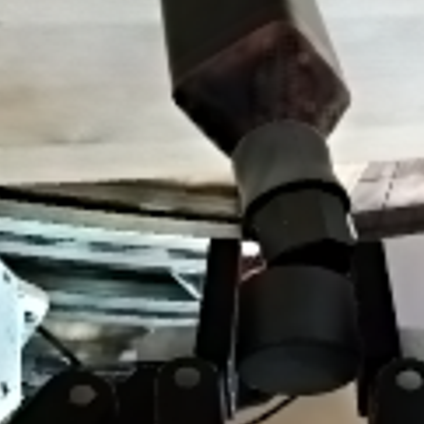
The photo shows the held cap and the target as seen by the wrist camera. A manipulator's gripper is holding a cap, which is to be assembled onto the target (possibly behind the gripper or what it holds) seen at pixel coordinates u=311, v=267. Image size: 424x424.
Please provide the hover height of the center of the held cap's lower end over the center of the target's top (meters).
0.0064
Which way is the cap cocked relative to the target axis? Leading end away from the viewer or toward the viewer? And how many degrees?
3° away
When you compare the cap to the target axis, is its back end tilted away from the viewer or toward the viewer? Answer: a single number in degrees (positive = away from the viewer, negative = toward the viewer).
-3
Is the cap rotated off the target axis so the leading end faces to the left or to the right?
right
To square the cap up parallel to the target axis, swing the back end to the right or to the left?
right
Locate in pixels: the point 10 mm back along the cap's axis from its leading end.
(297, 337)
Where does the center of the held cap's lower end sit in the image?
(297, 297)
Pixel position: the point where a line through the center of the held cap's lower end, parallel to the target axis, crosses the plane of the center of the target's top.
(290, 274)
